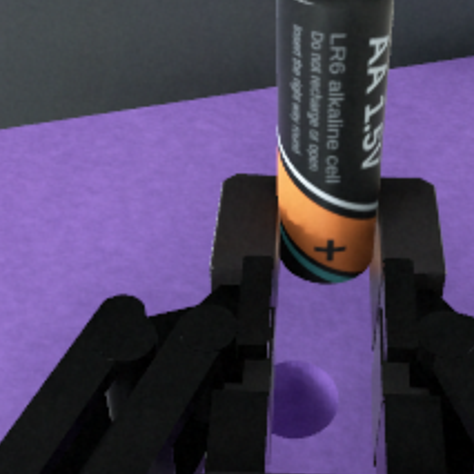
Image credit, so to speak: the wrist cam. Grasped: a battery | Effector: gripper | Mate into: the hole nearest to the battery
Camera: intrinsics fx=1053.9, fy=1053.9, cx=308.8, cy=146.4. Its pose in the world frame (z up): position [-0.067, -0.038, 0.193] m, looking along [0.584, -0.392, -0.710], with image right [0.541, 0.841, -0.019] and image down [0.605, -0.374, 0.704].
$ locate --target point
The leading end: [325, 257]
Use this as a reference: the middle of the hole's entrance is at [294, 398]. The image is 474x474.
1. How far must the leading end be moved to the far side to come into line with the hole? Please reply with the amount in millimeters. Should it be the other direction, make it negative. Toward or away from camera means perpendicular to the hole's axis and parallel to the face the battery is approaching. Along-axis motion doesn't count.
-3.0

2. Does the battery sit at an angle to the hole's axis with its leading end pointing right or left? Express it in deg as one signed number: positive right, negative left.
1

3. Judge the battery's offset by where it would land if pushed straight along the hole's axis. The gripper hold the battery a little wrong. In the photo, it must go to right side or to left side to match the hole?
Left side

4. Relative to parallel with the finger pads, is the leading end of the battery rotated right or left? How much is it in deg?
0°

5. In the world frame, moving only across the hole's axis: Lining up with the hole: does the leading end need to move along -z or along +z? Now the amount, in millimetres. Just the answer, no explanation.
2.9 mm +z

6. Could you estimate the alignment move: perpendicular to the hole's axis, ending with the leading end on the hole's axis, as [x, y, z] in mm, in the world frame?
[-2.3, -3.4, 2.9]

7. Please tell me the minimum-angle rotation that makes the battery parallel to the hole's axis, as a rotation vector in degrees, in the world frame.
[3, 4, -1]

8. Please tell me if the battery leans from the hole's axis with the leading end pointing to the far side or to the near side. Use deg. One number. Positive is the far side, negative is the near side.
-5

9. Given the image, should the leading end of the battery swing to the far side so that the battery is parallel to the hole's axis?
yes

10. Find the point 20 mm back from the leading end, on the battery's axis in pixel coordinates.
[329, 153]

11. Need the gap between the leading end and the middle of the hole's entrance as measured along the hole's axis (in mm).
33.7

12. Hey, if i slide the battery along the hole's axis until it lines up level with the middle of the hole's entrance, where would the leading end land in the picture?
[318, 384]
